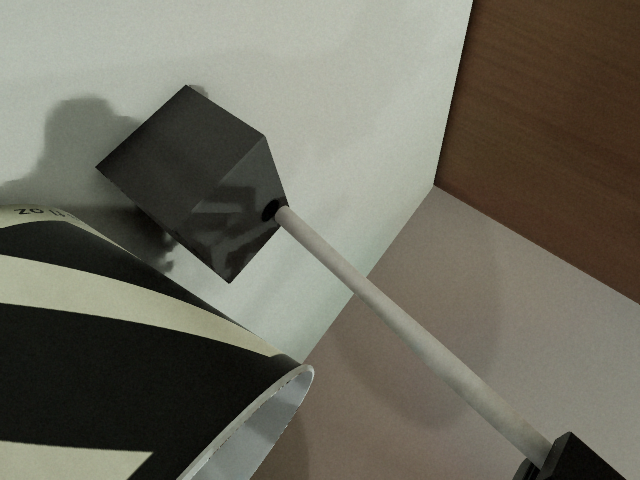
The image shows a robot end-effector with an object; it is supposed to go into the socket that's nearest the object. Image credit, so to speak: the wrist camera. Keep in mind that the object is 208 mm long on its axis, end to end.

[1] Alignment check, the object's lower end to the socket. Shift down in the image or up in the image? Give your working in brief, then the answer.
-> Leading end at (281,213), socket at (270,210)
Gap along the axis ≈ 5.0 mm
Pushed straight in, it lands at (272,207)
Its miss has a component of 4.4 px up in the image
Scale that way ≈ 2.47 px/mm
Offset = 4.4 / 2.47 = 1.8 mm
Answer: down
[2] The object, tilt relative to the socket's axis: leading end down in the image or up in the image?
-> up
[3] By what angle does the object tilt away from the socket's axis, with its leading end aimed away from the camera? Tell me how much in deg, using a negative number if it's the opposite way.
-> 7
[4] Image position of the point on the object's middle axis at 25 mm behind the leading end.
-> (323,252)
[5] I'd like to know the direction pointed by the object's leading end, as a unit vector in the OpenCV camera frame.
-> [-0.67, -0.61, 0.42]
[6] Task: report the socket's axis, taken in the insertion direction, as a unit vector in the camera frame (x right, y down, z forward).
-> [-0.78, -0.55, 0.30]
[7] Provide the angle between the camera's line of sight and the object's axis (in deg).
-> 59 deg
